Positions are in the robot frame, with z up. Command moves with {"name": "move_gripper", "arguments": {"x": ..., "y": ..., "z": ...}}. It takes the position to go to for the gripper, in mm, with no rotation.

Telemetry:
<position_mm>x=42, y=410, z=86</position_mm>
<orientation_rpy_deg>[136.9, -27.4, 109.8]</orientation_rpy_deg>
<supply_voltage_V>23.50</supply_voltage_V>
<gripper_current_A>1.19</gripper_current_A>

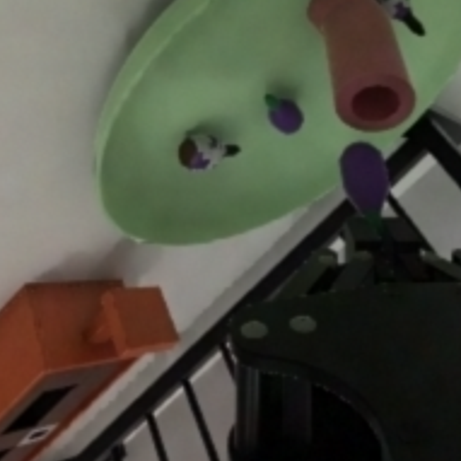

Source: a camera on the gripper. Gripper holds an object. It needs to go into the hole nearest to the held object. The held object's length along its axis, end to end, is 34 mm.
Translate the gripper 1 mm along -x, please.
{"name": "move_gripper", "arguments": {"x": 41, "y": 410, "z": 86}}
